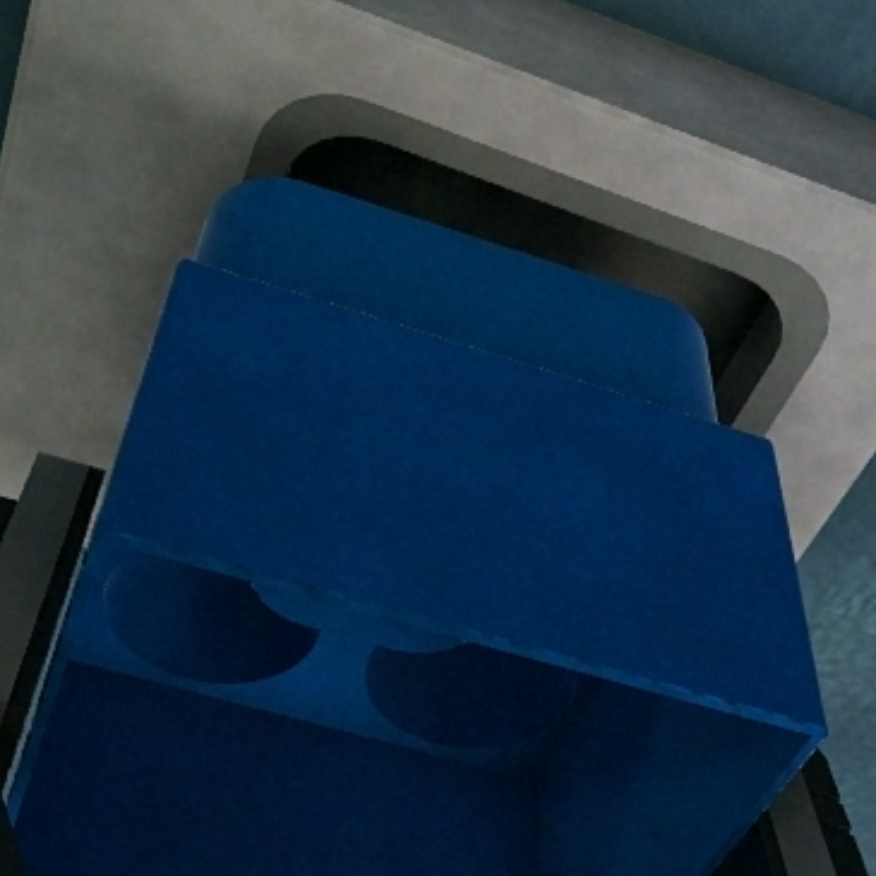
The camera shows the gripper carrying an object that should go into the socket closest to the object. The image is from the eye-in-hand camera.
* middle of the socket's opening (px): (470, 400)
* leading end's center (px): (399, 425)
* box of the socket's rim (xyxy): [180, 113, 809, 631]
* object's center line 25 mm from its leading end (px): (384, 580)
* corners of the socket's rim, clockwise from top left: (304, 113), (809, 300), (603, 631), (180, 485)
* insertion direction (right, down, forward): [0.13, -0.58, 0.81]
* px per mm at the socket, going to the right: 8.1
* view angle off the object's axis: 42 deg
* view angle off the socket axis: 40 deg
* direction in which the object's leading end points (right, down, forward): [0.04, -0.60, 0.80]
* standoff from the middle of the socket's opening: 6 mm
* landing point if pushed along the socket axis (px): (407, 392)
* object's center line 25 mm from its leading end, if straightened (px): (363, 575)
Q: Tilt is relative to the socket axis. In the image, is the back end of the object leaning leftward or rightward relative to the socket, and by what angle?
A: Rightward, 5°
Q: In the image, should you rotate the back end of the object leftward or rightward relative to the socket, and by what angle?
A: Leftward, 5°
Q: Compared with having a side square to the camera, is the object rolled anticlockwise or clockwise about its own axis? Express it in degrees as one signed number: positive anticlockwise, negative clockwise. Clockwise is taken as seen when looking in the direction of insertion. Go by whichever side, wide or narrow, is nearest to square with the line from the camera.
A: -15
